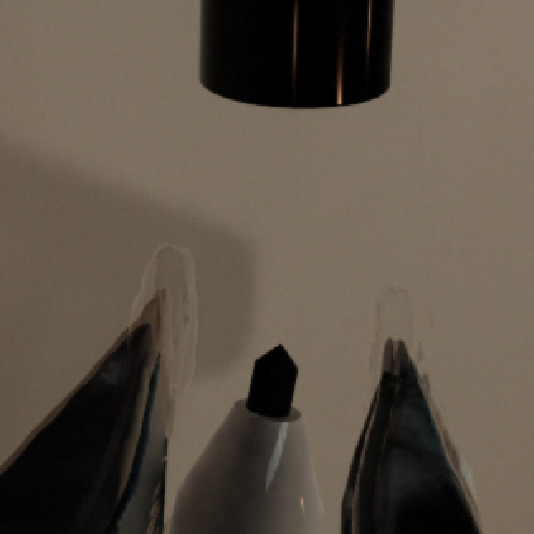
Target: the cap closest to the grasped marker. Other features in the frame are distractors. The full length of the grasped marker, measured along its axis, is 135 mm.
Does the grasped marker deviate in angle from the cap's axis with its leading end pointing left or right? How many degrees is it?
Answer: 9 degrees right
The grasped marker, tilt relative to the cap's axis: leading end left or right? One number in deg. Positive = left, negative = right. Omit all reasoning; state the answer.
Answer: -9
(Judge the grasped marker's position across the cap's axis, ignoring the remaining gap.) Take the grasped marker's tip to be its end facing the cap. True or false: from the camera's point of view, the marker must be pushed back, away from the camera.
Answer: False
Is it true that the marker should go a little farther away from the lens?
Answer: No
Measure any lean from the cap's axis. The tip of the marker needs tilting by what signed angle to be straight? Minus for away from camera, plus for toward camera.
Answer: +12°
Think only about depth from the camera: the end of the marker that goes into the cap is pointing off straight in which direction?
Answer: Away from the camera
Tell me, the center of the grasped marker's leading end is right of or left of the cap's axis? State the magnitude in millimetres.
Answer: 0.4 mm left
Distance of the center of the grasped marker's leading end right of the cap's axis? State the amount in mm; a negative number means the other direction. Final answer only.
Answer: -0.4
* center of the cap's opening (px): (295, 81)
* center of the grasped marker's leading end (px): (280, 343)
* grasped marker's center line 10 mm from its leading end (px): (259, 453)
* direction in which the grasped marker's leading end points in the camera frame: [0.19, -0.98, -0.03]
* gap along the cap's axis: 25.8 mm
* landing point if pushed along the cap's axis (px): (290, 61)
